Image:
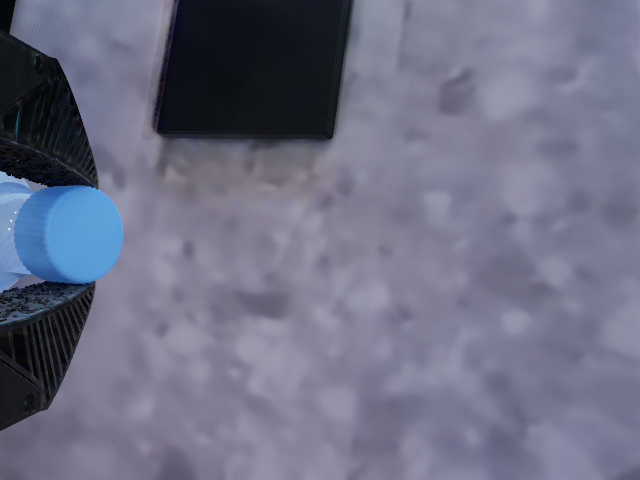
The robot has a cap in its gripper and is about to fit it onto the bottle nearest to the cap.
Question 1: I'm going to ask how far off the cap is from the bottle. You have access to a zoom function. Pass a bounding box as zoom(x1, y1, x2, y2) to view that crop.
zoom(0, 180, 160, 340)
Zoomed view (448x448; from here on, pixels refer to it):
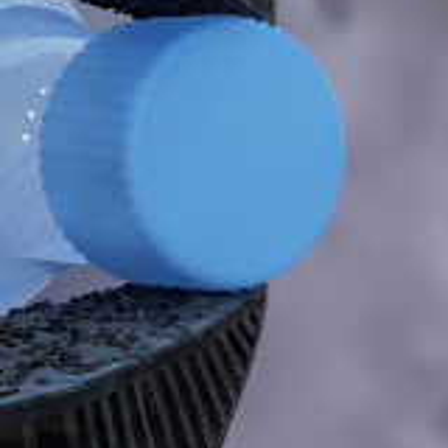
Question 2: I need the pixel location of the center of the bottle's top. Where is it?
(90,151)
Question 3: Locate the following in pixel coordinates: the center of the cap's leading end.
(160,151)
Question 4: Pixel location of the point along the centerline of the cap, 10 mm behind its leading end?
(221,152)
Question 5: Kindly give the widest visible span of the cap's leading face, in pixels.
267 px
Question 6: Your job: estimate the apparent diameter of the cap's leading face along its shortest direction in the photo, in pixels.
229 px
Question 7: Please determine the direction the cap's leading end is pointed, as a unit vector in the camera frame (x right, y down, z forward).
[-0.88, -0.02, 0.47]
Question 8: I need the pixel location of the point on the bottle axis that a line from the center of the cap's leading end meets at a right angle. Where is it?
(122,154)
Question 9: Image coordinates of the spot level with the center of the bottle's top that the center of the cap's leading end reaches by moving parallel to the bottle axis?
(129,148)
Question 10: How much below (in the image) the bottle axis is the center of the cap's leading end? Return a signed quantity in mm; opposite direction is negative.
-0.8
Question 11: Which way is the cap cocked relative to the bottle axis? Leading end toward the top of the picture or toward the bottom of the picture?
down
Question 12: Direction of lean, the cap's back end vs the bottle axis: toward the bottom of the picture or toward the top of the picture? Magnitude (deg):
up, 3.1 degrees
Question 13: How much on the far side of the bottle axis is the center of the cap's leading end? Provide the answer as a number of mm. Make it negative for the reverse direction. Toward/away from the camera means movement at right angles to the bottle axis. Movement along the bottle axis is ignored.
5.1
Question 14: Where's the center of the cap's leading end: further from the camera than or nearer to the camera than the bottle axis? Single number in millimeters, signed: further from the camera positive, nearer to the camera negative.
5.1
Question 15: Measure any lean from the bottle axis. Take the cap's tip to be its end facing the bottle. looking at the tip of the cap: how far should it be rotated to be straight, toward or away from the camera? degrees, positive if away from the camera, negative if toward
-3.4°
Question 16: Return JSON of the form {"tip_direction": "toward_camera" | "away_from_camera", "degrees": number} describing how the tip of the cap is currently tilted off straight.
{"tip_direction": "away_from_camera", "degrees": 3.4}
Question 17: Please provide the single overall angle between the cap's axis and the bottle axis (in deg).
4.6 degrees
